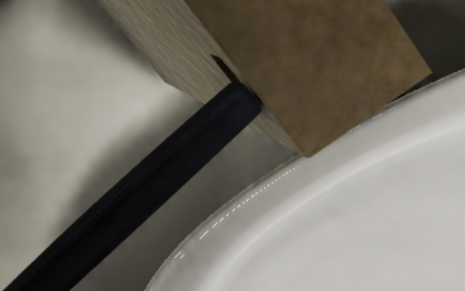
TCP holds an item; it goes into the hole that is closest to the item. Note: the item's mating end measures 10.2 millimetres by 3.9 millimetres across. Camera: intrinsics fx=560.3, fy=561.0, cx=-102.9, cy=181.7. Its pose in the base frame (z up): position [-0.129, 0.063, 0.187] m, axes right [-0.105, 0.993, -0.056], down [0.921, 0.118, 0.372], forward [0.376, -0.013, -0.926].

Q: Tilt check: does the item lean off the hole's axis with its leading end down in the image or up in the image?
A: Up
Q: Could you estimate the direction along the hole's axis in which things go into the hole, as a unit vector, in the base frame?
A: [-0.77, 0.64, 0.00]
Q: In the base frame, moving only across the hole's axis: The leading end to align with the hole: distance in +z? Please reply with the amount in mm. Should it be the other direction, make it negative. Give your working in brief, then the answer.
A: Move down in the image ≈ -4.9 mm, along [0.56, 0.68, 0.47]
Move away from the camera ≈ 3.6 mm, along [0.30, 0.36, -0.88]
z: -4.9 × 0.47 + 3.6 × -0.88 = -5.5 mm
Answer: -5.5
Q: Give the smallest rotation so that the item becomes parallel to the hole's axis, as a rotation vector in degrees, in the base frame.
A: [1, 1, -6]
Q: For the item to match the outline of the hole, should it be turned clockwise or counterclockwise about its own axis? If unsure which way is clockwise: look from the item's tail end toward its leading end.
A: Counterclockwise
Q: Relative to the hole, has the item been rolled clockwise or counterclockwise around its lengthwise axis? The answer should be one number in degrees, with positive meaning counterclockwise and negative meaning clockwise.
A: -15
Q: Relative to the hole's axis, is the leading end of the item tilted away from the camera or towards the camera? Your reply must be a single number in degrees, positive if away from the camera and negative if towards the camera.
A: -1
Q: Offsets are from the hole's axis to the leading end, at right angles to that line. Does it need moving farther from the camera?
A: Yes.
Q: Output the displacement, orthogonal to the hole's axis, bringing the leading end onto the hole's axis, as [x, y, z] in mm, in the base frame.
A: [-1.7, -2.1, -5.5]
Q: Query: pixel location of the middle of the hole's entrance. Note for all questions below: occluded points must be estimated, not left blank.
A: [231, 76]
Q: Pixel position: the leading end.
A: [251, 93]
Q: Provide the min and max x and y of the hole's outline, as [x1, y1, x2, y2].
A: [210, 54, 251, 98]
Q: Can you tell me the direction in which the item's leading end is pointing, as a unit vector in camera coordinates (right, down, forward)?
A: [0.64, -0.71, -0.29]
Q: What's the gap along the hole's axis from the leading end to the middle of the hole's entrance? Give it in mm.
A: 0.4 mm
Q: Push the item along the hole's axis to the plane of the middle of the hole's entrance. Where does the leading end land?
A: [253, 91]
